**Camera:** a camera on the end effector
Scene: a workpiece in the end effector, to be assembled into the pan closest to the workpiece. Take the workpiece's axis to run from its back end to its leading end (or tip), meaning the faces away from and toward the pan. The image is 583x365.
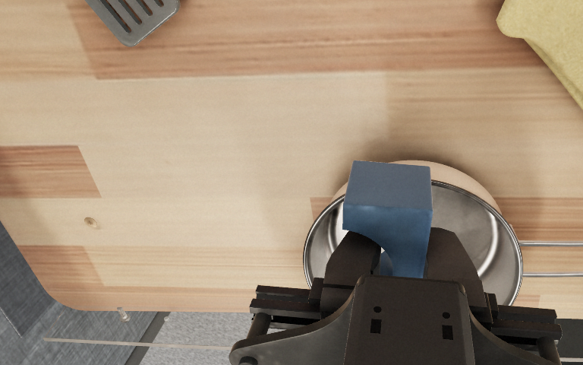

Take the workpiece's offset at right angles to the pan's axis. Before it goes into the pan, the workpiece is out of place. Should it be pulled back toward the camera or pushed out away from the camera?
Pushed out
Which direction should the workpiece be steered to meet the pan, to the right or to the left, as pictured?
It should be steered to the right.
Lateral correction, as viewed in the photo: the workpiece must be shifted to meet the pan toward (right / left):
Right
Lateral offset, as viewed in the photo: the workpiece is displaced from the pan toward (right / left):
Left
